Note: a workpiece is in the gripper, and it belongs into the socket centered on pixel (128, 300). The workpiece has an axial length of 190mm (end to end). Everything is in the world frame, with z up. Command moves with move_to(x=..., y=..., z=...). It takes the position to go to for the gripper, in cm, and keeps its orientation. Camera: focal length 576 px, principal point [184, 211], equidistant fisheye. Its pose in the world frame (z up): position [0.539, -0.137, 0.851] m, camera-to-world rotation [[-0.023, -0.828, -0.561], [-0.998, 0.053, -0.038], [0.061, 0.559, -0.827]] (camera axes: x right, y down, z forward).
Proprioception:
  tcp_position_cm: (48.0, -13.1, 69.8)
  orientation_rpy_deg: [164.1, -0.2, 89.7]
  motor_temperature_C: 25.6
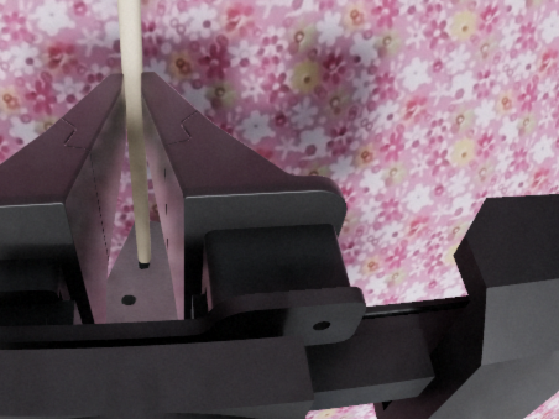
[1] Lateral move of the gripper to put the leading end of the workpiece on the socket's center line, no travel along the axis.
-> move_to(x=48.0, y=-12.4, z=69.6)
